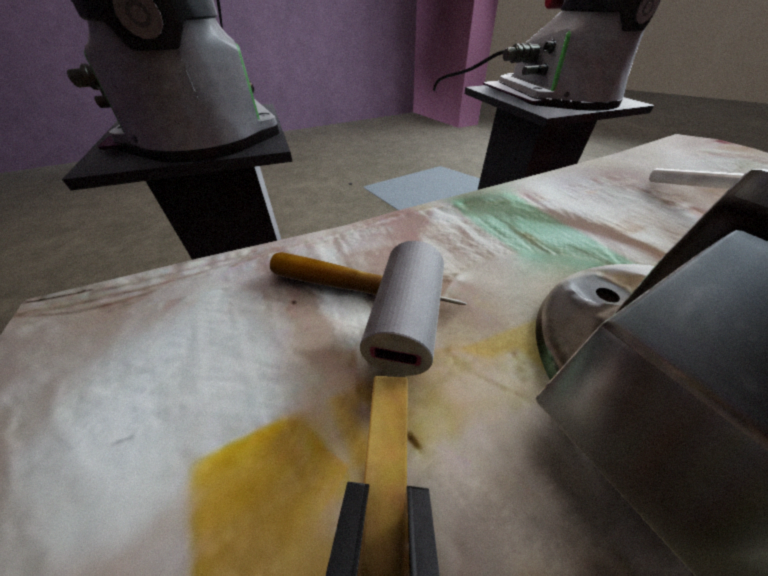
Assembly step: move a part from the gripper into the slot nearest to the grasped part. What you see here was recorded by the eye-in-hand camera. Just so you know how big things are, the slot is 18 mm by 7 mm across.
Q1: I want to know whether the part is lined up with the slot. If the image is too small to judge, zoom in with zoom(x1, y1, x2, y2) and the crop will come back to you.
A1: zoom(230, 290, 490, 550)
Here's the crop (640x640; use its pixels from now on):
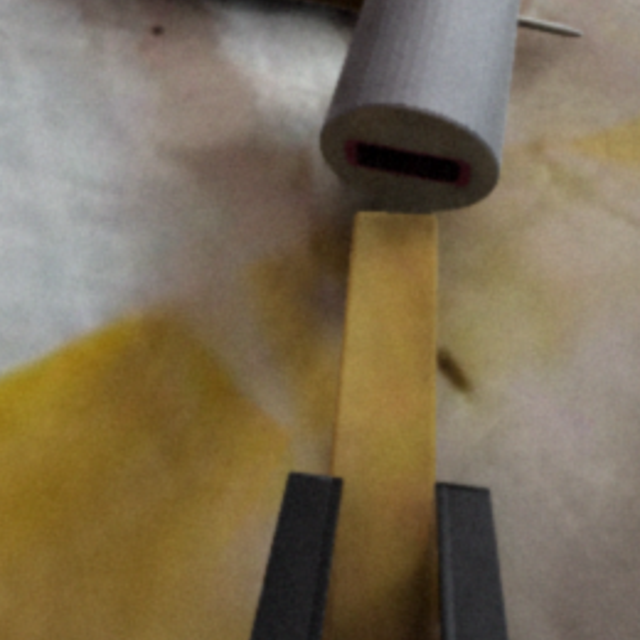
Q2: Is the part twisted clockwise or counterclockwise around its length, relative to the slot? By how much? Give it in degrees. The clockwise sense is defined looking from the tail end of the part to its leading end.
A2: 3° clockwise
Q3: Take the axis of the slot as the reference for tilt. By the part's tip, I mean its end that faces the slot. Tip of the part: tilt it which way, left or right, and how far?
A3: 9° to the right
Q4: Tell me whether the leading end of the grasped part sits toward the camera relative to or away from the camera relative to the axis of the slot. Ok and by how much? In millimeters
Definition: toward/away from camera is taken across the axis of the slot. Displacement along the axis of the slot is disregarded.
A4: 1.9 mm away
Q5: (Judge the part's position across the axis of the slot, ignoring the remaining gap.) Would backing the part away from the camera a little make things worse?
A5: Yes
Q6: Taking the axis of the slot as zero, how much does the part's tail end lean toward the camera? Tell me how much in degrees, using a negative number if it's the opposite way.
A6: -8
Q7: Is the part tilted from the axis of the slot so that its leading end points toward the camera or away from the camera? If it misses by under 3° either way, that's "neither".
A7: Toward
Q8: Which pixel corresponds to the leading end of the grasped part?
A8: (396, 214)
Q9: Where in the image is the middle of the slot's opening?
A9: (406, 163)
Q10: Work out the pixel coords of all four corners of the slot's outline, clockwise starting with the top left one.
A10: (354, 141), (461, 162), (458, 184), (355, 164)
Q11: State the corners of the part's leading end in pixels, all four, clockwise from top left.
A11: (354, 207), (438, 213), (436, 220), (354, 214)
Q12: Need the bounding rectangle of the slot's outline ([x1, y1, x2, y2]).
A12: [354, 141, 461, 184]
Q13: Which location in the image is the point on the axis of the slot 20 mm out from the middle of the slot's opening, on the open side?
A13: (381, 276)
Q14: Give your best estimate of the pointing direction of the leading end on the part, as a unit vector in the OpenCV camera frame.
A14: [0.07, -0.80, 0.59]
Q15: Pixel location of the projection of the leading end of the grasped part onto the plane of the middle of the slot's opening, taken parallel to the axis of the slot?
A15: (406, 169)
